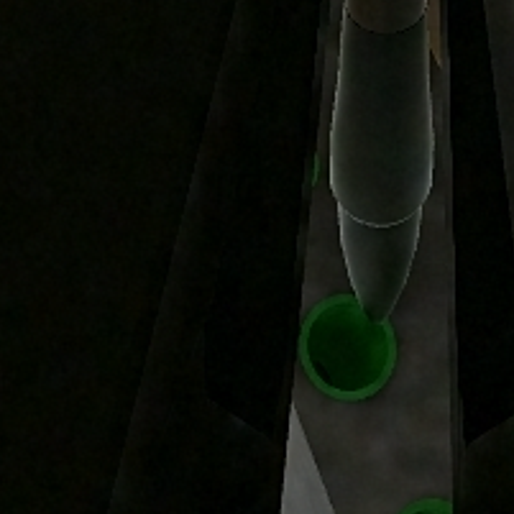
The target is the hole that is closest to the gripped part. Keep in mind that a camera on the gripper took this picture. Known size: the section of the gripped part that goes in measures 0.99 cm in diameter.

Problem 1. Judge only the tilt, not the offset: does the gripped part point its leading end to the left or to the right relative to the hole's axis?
Right
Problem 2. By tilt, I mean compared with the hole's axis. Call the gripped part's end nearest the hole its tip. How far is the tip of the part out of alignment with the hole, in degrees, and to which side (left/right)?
16.4 degrees, right
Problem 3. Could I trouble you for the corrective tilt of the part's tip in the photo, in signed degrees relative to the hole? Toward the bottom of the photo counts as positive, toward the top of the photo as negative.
-7.8°
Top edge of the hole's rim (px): (349, 302)
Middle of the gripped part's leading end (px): (377, 320)
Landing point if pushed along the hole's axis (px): (345, 348)
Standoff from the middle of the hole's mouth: 16.0 mm
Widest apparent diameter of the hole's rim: 89 px
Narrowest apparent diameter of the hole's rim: 80 px
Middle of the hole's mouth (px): (348, 346)
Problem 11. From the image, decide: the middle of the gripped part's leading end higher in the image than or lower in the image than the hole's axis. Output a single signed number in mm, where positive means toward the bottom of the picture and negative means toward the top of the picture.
0.4
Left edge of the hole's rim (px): (307, 342)
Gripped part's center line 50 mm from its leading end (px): (382, 129)
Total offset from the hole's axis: 0.6 mm
